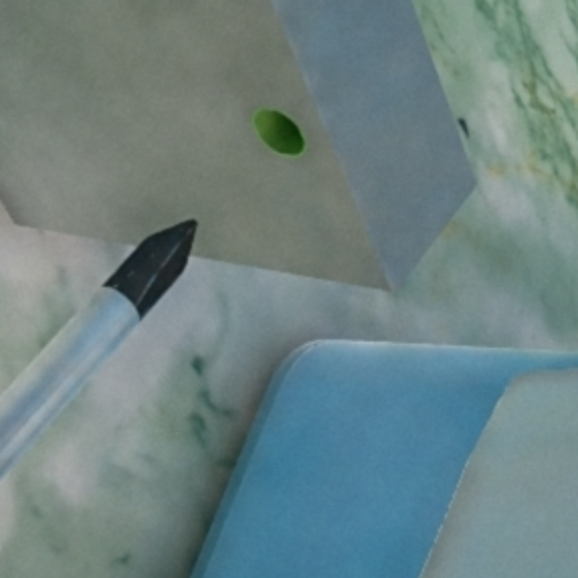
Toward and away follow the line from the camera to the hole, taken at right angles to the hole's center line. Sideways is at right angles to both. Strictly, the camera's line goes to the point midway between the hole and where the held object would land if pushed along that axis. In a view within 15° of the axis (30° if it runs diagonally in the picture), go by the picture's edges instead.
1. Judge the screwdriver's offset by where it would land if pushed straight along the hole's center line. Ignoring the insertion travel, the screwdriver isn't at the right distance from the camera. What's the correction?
Bring it closer to the camera.
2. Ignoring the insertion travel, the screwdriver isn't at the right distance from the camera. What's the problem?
It's too far from the camera.
